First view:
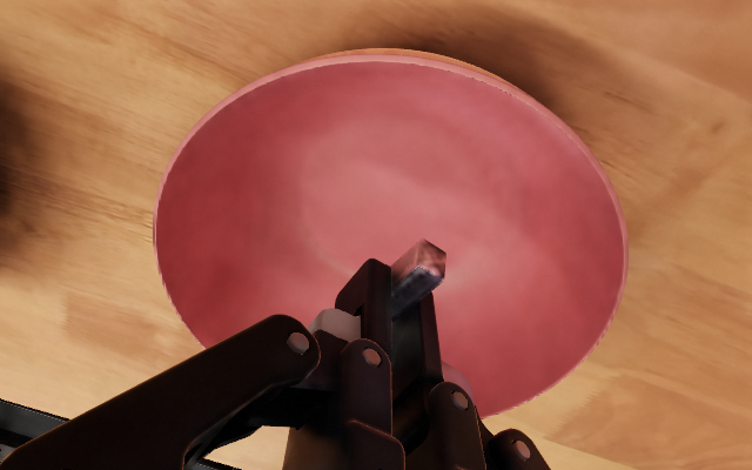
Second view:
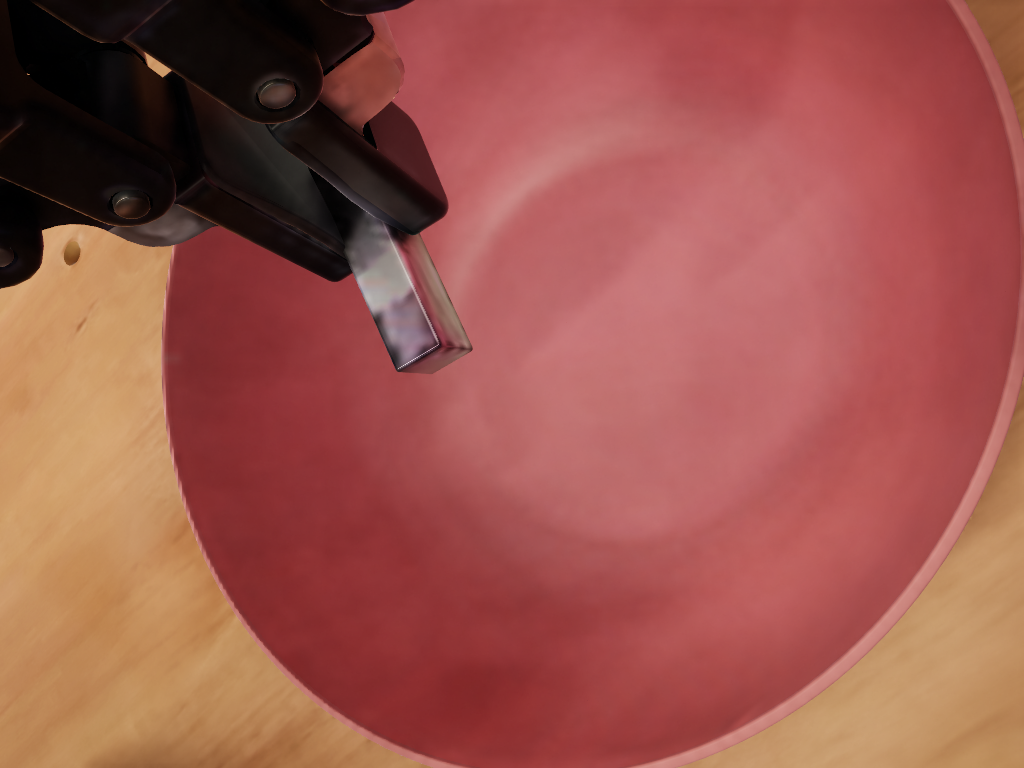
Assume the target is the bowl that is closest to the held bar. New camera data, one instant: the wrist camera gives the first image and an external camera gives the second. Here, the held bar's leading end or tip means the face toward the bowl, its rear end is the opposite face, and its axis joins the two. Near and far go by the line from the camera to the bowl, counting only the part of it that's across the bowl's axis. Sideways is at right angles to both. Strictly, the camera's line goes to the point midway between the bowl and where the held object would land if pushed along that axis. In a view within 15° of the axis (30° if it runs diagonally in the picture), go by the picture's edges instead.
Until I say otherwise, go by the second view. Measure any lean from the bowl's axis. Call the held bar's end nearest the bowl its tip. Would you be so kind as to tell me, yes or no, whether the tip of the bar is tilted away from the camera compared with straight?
Yes

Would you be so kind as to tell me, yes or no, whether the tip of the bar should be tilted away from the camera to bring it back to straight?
No

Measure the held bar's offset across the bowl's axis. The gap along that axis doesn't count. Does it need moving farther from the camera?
No.

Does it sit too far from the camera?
Yes.

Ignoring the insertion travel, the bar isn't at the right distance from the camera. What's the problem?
It's too far from the camera.

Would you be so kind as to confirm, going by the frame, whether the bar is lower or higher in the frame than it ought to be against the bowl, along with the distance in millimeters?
Higher, 2.5 mm

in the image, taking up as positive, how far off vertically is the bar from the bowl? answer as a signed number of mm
+2.5 mm

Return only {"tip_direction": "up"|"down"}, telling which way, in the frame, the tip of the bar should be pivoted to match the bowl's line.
{"tip_direction": "down"}

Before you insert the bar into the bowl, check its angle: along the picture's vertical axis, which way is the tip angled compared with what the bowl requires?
Up

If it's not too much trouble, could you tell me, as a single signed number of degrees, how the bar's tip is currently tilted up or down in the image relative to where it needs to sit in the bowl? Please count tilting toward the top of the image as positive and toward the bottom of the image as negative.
+4°
